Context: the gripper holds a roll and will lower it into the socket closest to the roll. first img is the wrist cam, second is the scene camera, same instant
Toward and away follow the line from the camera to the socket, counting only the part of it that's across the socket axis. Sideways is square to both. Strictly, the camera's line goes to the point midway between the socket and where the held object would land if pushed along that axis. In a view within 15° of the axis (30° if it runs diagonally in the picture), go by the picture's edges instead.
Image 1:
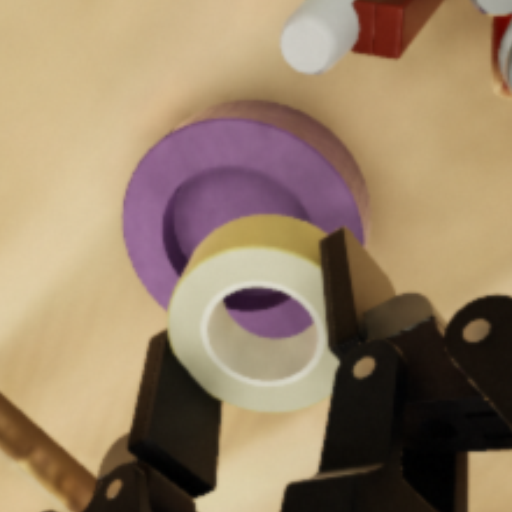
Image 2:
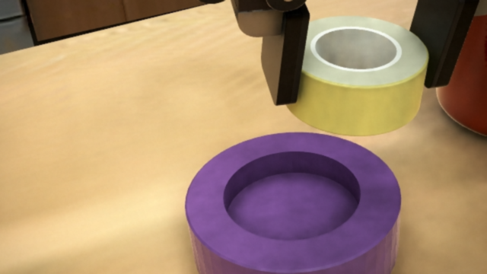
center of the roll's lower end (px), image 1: (271, 296)
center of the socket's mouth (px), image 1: (236, 242)
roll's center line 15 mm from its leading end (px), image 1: (263, 328)
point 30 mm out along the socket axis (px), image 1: (208, 286)
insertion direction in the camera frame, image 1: [0.28, -0.44, 0.85]
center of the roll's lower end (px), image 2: (350, 96)
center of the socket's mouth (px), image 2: (291, 192)
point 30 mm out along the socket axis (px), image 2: (286, 125)
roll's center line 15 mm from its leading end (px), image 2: (354, 56)
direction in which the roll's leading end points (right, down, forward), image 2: [0.01, 0.80, 0.61]
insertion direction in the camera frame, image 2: [0.09, 0.82, 0.57]
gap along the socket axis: 41.8 mm
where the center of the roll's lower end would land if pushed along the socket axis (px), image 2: (350, 193)
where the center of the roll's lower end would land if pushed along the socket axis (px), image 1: (301, 230)

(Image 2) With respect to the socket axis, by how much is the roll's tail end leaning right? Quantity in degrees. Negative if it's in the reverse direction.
+5

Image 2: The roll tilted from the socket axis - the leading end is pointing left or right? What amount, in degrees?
left, 5 deg

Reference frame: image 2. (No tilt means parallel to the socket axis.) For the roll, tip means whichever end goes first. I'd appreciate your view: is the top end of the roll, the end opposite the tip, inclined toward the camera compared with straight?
Yes

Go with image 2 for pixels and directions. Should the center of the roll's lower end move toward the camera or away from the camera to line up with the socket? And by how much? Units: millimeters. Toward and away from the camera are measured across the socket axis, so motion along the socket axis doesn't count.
away, 1.3 mm

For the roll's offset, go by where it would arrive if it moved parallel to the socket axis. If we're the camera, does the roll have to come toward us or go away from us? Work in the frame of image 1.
away from us

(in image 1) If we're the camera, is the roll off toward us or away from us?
toward us

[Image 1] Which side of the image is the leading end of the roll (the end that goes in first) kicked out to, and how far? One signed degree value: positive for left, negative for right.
5°

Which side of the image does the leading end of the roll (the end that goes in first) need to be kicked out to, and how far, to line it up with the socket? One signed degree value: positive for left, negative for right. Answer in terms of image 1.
-5°
